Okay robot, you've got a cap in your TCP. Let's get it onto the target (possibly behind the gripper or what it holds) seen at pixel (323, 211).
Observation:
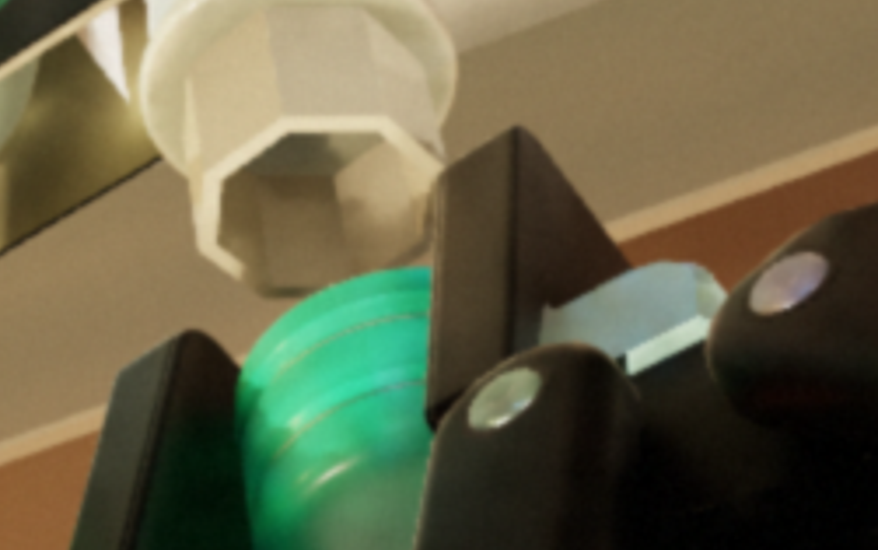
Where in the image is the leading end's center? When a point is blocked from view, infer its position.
(401, 389)
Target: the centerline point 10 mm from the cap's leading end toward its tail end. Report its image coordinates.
(421, 486)
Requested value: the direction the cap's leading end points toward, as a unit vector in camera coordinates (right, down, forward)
[-0.17, -0.70, 0.69]
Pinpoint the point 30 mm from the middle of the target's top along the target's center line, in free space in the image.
(380, 507)
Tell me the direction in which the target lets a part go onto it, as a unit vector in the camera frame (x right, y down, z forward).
[-0.18, -0.73, 0.66]
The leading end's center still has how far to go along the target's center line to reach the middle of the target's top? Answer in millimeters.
14.0 mm
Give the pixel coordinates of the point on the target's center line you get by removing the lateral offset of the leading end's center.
(348, 340)
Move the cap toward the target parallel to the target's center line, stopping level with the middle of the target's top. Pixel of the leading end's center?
(374, 261)
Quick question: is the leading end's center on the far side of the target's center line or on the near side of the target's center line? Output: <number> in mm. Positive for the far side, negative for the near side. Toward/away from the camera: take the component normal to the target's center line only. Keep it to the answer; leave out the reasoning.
6.5
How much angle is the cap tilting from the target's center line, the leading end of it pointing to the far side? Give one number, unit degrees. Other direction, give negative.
3
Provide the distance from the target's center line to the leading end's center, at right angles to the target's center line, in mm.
7.3 mm
